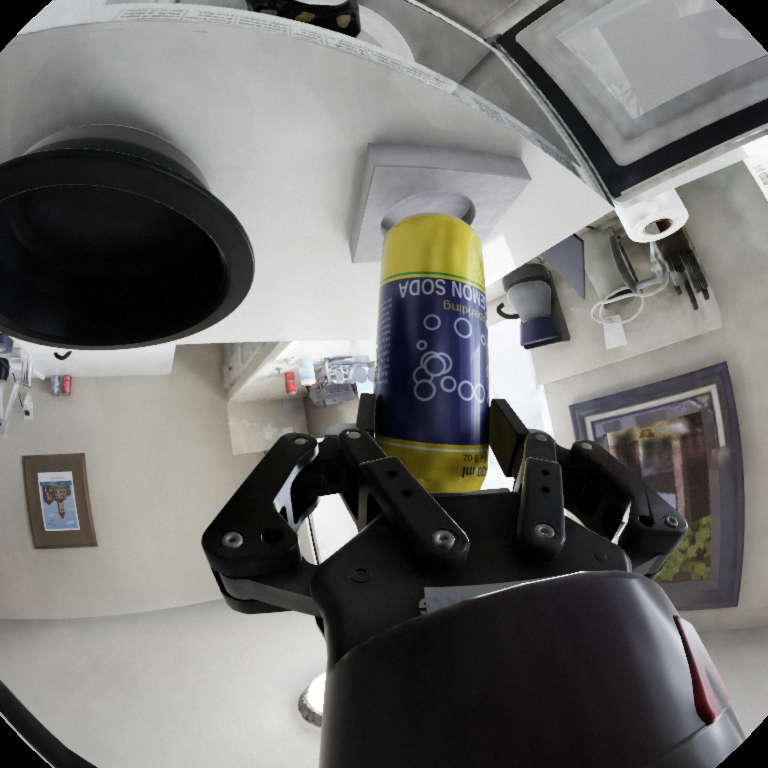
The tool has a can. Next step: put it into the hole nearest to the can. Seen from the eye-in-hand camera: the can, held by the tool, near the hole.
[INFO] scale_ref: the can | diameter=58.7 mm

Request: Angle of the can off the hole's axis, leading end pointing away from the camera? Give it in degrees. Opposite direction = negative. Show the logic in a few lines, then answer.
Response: If it were straight, the can would be seen about 58° from end-on
It's seen about 54° from end-on
Its tail end leans 58 - 54 = 4° nearer to the camera, so its leading end points further from the camera
Final answer: 4
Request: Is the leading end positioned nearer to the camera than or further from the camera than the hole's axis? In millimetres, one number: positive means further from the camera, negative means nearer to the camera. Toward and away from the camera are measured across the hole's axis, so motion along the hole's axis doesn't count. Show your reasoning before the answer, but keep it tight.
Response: Leading end at [431, 237], hole at [428, 221]
Gap along the axis ≈ 18.8 mm
Pushed straight in, it lands at [424, 214]
Its miss has a component of 8.7 px nearer to the camera
Scale that way ≈ 0.89 px/mm
Offset = 8.7 / 0.89 = 9.8 mm
Final answer: -9.8
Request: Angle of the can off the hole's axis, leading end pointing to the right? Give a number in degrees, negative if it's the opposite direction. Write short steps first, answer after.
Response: Leading end at [431, 237]
50 mm back along its center line: [432, 312]
If it were straight, that would be at [452, 312]
The difference has a component of 19.4 px to the left
At about 1.83 px/mm, that's 19.4 / 1.83 = 10.6 mm
Its tail end leans asin(10.6 / 50) = 12° that way, so its leading end points to the right
Final answer: 12
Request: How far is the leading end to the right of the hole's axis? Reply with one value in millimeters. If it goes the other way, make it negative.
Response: -1.0
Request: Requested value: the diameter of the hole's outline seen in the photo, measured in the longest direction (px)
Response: 97
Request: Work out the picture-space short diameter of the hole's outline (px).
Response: 54
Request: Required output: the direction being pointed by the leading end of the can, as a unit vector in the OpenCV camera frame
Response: [0.05, -0.98, 0.21]
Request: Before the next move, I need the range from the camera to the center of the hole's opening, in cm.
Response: 23.4 cm
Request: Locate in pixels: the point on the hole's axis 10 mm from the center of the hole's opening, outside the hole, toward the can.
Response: [432, 234]
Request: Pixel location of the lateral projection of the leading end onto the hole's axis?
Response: [435, 245]
